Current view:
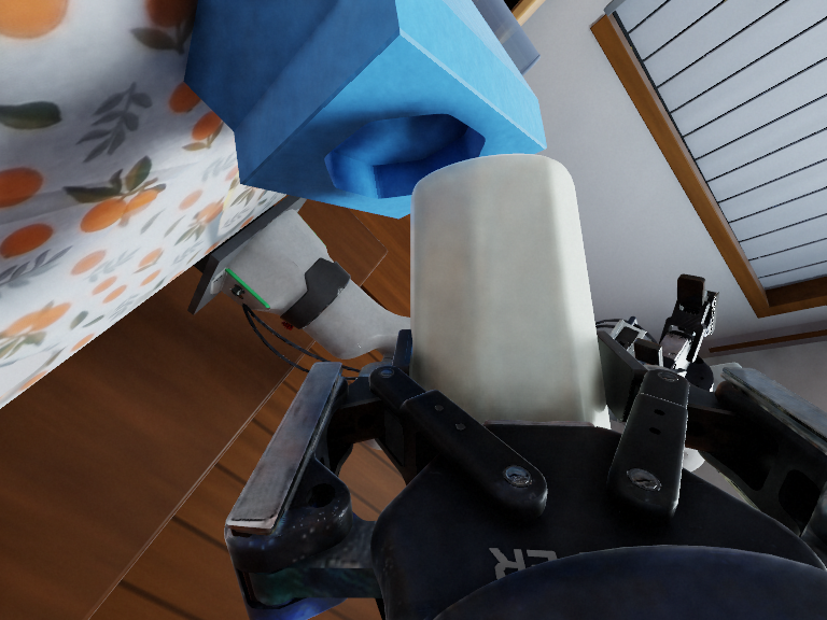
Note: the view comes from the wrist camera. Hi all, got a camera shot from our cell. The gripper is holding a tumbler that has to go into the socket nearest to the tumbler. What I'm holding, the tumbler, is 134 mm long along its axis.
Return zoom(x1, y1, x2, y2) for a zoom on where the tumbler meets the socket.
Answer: zoom(250, 0, 760, 510)
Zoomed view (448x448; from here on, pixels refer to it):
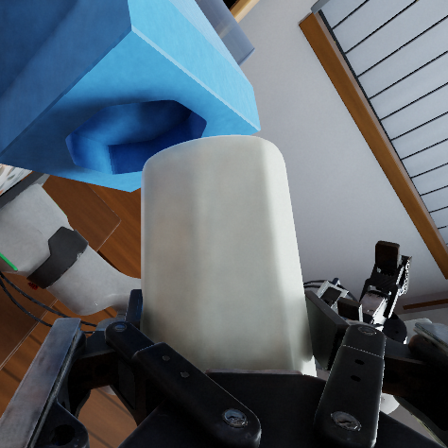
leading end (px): [207, 160]
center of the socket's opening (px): [136, 144]
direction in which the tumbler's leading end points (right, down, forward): [-0.07, -1.00, -0.02]
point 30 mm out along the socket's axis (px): [145, 200]
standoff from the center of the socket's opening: 16 mm
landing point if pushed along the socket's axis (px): [201, 129]
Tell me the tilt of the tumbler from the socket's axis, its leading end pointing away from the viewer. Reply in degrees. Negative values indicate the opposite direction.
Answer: -4.8
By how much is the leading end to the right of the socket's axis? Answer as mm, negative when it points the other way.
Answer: 34
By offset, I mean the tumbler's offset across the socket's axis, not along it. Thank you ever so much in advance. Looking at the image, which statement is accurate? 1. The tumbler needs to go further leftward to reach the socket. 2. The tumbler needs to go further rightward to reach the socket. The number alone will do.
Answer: 1
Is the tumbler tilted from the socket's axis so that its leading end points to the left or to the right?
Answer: right
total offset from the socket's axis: 34 mm
